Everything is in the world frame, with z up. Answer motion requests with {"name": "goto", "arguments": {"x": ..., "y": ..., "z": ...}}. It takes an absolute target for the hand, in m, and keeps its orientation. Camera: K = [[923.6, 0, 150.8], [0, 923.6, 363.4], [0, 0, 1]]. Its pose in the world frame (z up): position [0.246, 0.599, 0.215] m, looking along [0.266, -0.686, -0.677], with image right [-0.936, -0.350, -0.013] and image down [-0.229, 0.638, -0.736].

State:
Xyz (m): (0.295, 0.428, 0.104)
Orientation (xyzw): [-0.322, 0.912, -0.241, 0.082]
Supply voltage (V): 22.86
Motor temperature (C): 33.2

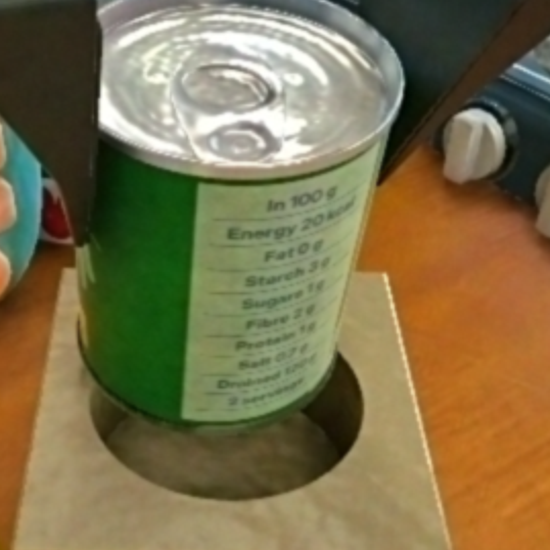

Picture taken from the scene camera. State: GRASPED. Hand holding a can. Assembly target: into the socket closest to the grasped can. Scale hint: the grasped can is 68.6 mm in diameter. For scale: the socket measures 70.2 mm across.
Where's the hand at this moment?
(0.295, 0.428, 0.104)
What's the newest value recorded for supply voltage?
22.86 V
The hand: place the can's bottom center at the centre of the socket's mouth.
{"name": "goto", "arguments": {"x": 0.285, "y": 0.442, "z": 0.098}}
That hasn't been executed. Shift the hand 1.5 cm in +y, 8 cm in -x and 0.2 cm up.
{"name": "goto", "arguments": {"x": 0.215, "y": 0.443, "z": 0.106}}
